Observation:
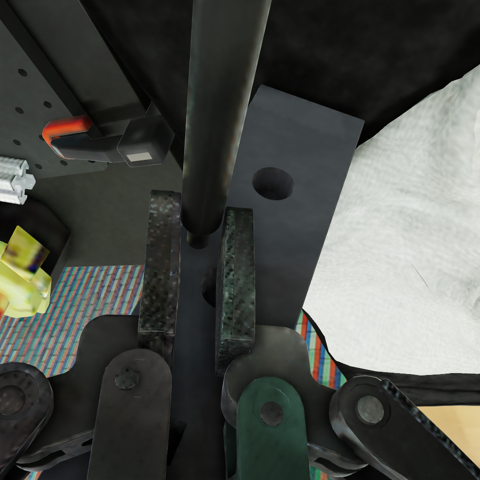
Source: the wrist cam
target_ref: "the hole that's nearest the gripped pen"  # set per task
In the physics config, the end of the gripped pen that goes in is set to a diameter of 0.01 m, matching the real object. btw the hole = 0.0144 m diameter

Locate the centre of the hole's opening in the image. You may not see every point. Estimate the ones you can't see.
(226, 287)

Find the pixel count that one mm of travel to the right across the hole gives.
3.5

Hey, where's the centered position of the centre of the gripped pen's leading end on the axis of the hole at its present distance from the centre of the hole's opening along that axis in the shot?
(231, 261)

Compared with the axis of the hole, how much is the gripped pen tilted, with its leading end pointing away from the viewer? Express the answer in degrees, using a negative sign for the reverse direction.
8.7

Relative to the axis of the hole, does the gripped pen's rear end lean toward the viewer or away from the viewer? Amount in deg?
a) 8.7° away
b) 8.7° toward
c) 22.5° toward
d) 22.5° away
b

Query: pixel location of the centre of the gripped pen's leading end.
(198, 238)

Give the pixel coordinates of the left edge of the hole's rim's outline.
(200, 283)

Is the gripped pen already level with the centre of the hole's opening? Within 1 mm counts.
No

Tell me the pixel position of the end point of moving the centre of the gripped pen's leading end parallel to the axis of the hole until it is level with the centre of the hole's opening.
(195, 266)

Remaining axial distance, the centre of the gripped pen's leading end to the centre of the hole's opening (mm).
14.1 mm

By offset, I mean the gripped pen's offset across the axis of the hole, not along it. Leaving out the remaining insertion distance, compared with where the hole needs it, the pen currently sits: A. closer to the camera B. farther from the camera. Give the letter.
B

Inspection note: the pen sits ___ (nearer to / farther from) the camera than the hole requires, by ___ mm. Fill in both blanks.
Farther from, 5.4 mm
